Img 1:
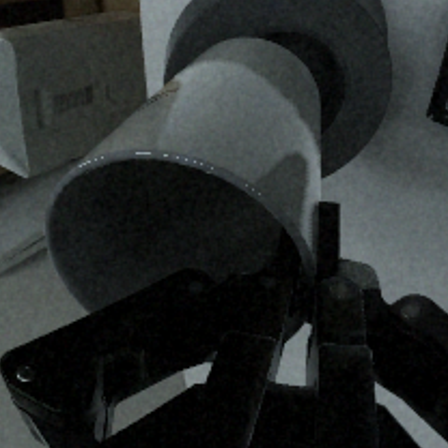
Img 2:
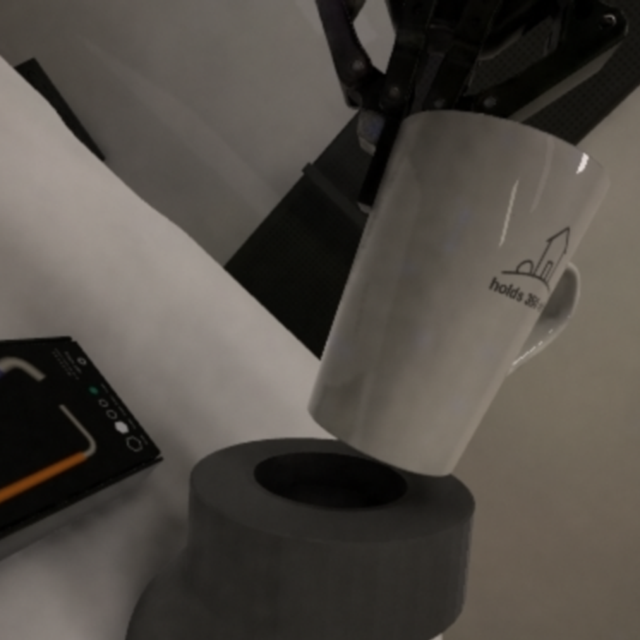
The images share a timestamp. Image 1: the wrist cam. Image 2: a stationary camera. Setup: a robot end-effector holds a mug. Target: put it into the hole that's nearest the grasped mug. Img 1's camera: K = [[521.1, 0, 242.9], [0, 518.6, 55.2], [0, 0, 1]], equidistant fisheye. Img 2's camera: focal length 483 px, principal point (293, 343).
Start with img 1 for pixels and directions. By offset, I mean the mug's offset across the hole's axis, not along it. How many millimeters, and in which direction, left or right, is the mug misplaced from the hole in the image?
17.4 mm, left
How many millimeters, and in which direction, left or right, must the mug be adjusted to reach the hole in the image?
17.4 mm, right
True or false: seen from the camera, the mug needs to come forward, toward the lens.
False
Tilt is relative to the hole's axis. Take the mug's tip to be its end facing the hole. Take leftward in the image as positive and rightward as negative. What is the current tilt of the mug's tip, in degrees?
-16°
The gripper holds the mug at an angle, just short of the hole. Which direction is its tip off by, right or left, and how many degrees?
Right, 16 degrees
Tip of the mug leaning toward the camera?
No
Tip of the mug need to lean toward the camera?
Yes
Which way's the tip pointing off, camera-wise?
Away from the camera.
